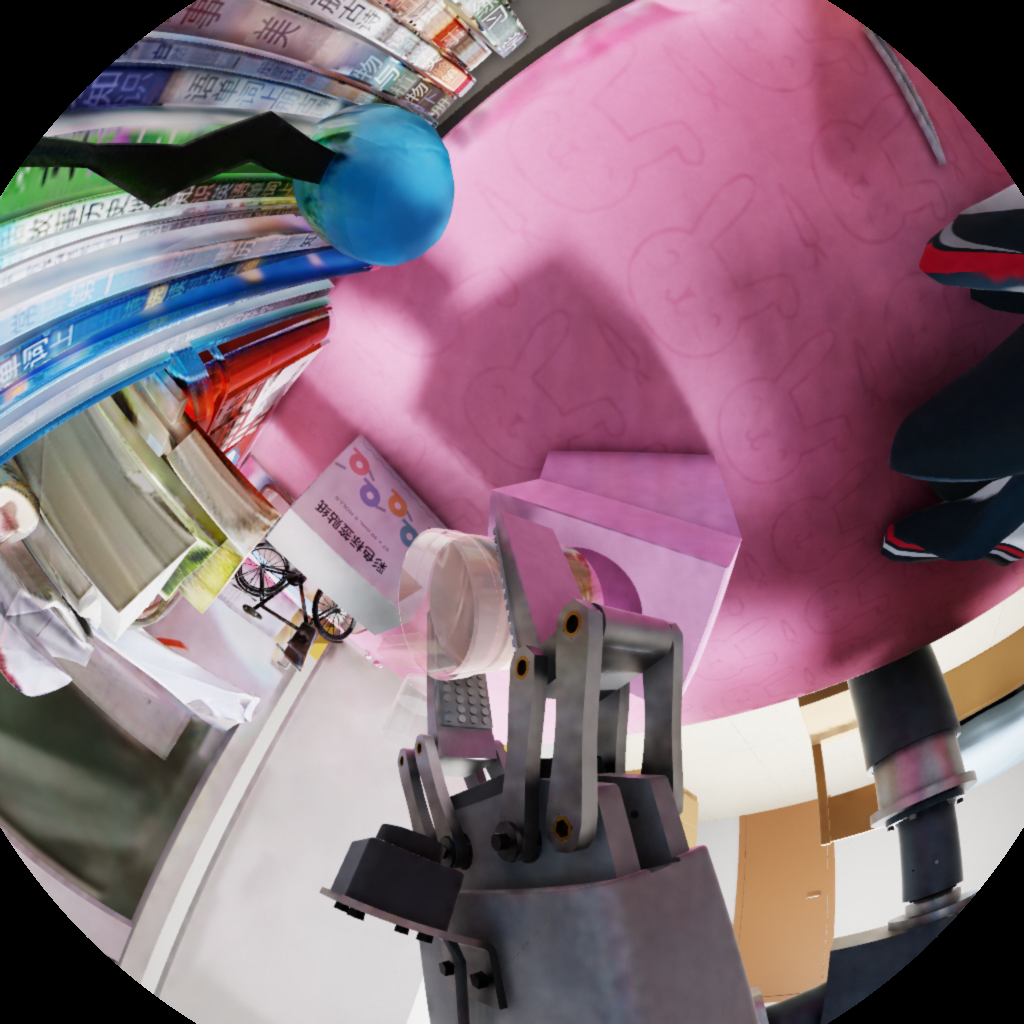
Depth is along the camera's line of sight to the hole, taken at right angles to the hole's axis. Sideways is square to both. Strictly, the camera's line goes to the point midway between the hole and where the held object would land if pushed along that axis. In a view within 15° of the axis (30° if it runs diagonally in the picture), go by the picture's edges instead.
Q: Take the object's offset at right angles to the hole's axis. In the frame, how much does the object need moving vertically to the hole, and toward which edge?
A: 8.1 mm, toward the bottom edge
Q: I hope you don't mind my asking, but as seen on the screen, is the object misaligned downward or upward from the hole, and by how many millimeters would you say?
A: Upward, 8.1 mm
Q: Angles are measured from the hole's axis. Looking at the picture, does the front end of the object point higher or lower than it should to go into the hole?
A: lower
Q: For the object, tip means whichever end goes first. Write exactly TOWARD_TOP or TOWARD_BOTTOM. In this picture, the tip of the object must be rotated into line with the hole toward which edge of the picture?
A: TOWARD_TOP
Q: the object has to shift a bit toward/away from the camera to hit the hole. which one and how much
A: toward, 3.2 mm
